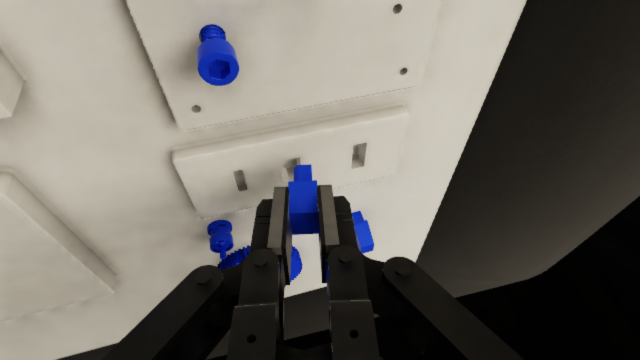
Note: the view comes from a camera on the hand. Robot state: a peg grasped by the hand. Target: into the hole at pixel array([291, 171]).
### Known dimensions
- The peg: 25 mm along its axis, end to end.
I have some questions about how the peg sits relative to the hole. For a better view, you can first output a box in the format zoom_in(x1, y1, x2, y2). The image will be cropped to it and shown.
zoom_in(240, 80, 400, 240)
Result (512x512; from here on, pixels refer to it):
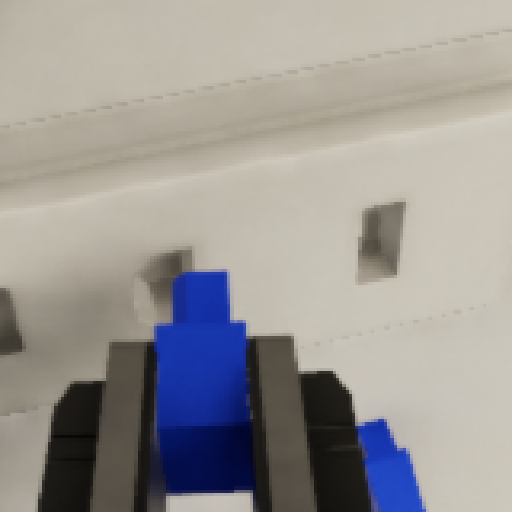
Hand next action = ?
Tilt the peg's back end 14° to the right and 4° toward the viewer, pivoting on its leading end. Shift the peg 5.0 mm to the left and 15.5 mm away from the viewer. Then guide it straight in.
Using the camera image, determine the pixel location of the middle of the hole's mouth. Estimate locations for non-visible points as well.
(165,292)
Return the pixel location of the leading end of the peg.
(202,303)
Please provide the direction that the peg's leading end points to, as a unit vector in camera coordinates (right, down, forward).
[-0.04, -0.84, 0.54]
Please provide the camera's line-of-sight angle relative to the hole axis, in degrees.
50
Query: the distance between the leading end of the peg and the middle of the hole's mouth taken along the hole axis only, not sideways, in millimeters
17.0
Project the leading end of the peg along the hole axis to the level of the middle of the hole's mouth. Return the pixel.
(176,221)
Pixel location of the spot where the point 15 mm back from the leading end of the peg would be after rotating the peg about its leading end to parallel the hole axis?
(228,384)
